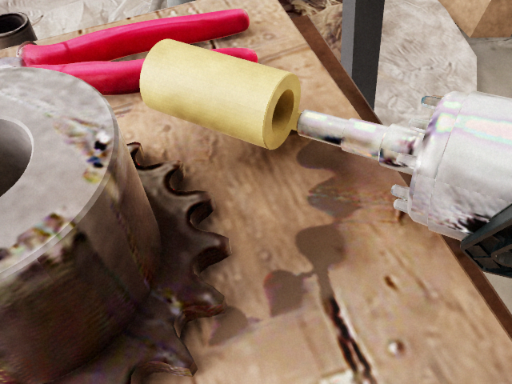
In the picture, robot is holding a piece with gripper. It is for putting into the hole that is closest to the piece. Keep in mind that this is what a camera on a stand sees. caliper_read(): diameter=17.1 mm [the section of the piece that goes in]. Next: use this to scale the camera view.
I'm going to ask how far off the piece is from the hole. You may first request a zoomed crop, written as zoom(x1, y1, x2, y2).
zoom(230, 10, 460, 240)
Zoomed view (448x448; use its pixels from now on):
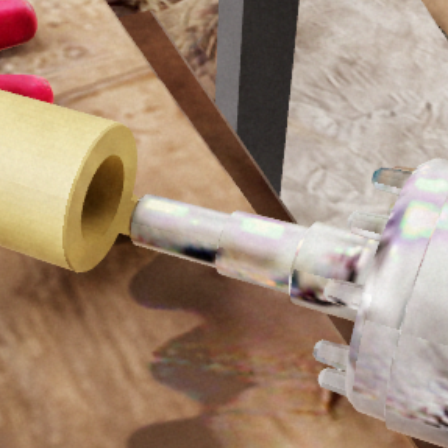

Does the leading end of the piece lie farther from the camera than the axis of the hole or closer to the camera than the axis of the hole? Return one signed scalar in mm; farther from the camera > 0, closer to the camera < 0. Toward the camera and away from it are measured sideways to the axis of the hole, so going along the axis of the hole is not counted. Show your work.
Leading end at x=138, y=218, hole at x=103, y=199
Gap along the axis ≈ 5.7 mm
Pushed straight in, it lands at x=115, y=211
Its miss has a component of 15.4 px farther from the camera
Scale that way ≈ 1.73 px/mm
Offset = 15.4 / 1.73 = 8.9 mm
=> +8.9

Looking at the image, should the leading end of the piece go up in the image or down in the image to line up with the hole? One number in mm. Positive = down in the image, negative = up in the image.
-1.5

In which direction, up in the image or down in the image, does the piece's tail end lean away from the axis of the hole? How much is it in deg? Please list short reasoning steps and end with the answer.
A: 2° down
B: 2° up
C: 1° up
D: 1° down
Leading end at x=138, y=218
50 mm back along its center line: x=365, y=278
If it were straight, that would be at x=364, y=288
The difference has a component of 10.1 px up in the image
At about 5.1 px/mm, that's 10.1 / 5.1 = 2.0 mm
Its tail end leans asin(2.0 / 50) = 2° that way, so its leading end points down in the image
=> B
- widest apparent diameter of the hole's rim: 93 px
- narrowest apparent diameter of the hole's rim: 35 px
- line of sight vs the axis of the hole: 68°
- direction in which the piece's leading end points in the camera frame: [-0.86, -0.29, 0.43]
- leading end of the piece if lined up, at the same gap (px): x=127, y=207
